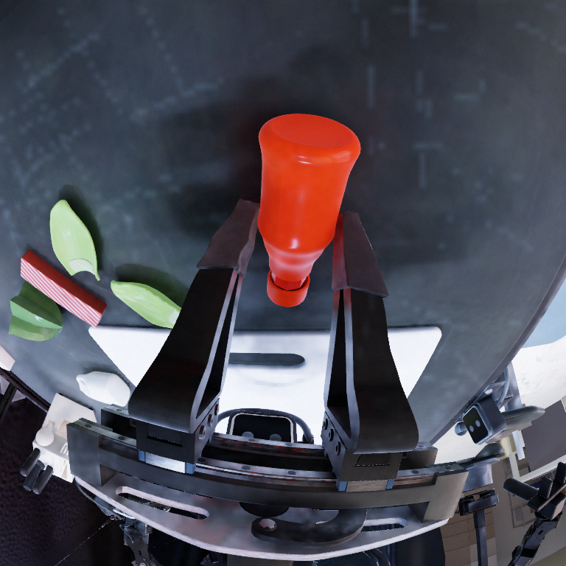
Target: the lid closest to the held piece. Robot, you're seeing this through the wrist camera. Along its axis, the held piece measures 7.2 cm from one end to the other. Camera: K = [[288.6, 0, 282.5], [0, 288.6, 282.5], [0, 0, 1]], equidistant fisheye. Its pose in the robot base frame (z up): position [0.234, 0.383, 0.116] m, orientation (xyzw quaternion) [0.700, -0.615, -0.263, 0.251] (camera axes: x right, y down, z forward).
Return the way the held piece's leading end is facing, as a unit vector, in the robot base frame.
[-0.98, -0.01, -0.20]
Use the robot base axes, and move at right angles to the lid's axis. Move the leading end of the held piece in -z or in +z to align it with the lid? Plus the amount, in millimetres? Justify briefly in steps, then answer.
Move right ≈ 0.3 mm, along [-0.01, -1.00, 0.07]
Move away from the camera ≈ 3.6 mm, along [0.12, -0.07, -0.99]
z: 0.3 × 0.07 + 3.6 × -0.99 = -3.5 mm
Answer: -z, 3.5 mm
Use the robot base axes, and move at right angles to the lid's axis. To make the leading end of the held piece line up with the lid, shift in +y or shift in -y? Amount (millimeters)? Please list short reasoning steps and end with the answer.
Move right ≈ 0.3 mm, along [-0.01, -1.00, 0.07]
Move away from the camera ≈ 3.6 mm, along [0.12, -0.07, -0.99]
y: 0.3 × -1.0 + 3.6 × -0.07 = -0.6 mm
Answer: -y, 0.6 mm
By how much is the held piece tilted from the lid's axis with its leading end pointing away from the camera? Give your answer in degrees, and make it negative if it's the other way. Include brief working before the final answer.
If it were straight, the held piece would be seen about 42° from end-on
It's seen about 37° from end-on
Its tail end leans 42 - 37 = 5° toward the camera, so its leading end points away from the camera
Answer: 5
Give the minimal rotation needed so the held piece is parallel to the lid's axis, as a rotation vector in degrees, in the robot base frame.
[0, 5, -1]
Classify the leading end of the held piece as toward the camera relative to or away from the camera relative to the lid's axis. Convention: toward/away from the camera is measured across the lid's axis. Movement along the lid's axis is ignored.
Toward
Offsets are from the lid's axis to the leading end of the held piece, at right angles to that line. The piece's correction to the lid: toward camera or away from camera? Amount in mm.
Away from camera, 3.6 mm.
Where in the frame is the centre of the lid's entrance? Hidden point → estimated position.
(289, 276)
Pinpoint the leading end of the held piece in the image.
(288, 276)
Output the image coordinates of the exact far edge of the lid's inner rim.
(291, 263)
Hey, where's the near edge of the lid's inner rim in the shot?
(286, 290)
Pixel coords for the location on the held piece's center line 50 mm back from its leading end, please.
(302, 186)
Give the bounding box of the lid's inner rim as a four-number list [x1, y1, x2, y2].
[271, 263, 306, 290]
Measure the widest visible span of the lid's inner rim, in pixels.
36 px
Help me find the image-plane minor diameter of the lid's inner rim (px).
27 px
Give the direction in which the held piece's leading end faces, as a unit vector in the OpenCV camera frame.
[-0.08, 0.58, 0.81]
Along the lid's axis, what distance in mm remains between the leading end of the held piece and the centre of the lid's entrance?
3.8 mm
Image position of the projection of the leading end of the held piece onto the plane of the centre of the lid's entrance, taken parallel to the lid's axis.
(287, 281)
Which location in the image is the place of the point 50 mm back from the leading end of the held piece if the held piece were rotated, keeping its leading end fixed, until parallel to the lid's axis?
(304, 181)
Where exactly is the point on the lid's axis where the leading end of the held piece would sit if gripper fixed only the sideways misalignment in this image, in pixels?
(290, 270)
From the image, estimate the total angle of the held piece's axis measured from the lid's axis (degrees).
5°
